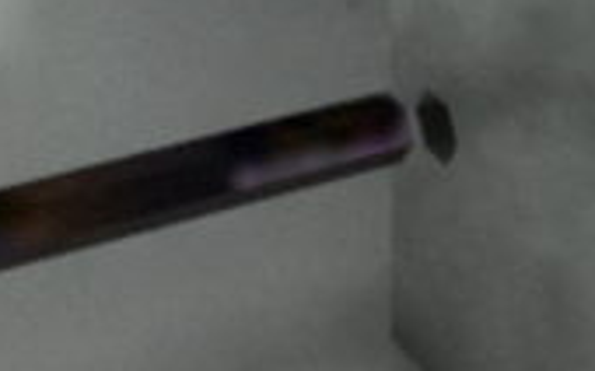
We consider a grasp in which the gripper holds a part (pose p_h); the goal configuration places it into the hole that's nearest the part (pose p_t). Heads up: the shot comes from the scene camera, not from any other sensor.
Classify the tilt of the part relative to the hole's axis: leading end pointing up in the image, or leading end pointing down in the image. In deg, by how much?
down, 3.2°

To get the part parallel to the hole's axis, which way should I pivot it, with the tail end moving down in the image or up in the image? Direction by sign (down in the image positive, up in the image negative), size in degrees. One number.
3.2
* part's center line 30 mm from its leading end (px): (37, 220)

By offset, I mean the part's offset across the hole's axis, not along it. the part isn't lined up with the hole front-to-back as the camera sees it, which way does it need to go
back, away from the camera

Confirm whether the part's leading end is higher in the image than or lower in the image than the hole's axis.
higher

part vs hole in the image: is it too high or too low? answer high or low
high
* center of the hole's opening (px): (436, 127)
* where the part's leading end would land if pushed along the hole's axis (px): (439, 111)
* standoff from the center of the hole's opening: 4.1 mm
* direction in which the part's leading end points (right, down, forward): [0.83, -0.34, 0.44]
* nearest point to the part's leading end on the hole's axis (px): (392, 141)
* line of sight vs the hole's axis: 63.2°
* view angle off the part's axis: 61.7°
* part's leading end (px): (394, 126)
